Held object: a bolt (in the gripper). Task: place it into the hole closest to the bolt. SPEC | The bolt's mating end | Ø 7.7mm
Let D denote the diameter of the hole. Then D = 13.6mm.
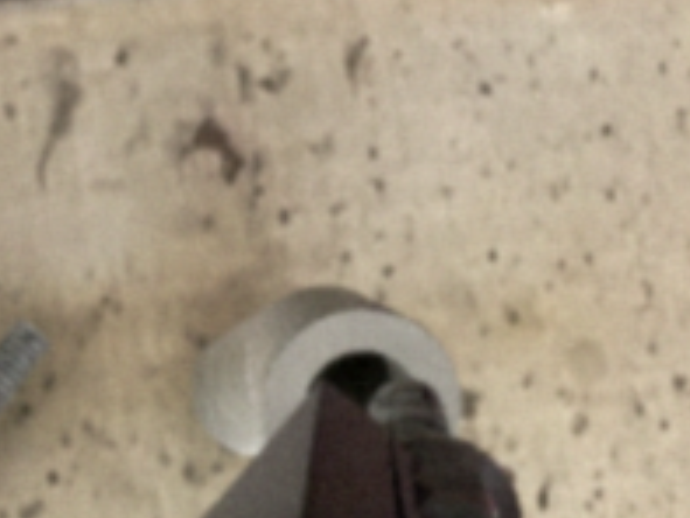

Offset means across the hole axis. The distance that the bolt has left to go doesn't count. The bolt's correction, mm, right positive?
-2 mm
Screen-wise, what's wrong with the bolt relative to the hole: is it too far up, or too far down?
It's too far up on the screen.
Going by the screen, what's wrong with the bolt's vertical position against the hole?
It's high
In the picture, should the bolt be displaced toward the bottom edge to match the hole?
Yes
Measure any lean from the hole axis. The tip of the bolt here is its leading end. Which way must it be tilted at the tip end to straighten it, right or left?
left
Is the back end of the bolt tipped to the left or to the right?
left
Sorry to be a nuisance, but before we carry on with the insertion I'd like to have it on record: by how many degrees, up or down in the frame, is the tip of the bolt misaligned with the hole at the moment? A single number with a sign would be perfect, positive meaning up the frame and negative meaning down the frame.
+8.3°
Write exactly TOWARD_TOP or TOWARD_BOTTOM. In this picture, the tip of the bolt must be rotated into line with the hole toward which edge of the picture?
TOWARD_BOTTOM
